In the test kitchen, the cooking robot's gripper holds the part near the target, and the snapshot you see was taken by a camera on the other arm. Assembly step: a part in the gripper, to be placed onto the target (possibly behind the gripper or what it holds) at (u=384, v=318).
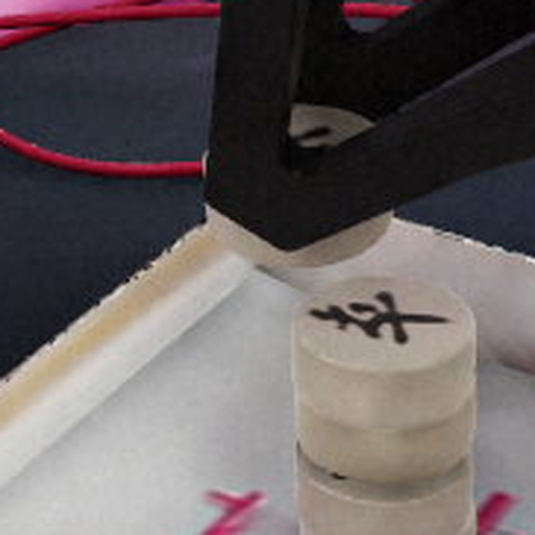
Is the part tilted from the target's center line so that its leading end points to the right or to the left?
Right

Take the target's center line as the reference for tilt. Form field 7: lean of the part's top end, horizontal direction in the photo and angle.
Left, 2°

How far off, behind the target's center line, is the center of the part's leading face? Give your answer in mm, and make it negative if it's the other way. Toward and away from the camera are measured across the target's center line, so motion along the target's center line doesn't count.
+3

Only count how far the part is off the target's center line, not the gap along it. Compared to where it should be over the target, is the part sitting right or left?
left

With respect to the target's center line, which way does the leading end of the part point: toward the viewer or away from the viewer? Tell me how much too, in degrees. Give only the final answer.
Away, 6 deg

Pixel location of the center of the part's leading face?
(300, 215)

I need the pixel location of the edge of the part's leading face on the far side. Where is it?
(302, 162)

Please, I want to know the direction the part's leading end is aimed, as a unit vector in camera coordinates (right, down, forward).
[0.04, 0.77, 0.63]

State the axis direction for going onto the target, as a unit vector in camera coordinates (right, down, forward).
[0.00, 0.84, 0.54]

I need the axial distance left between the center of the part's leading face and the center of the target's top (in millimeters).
15 mm

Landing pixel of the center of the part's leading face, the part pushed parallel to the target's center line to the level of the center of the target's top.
(299, 306)
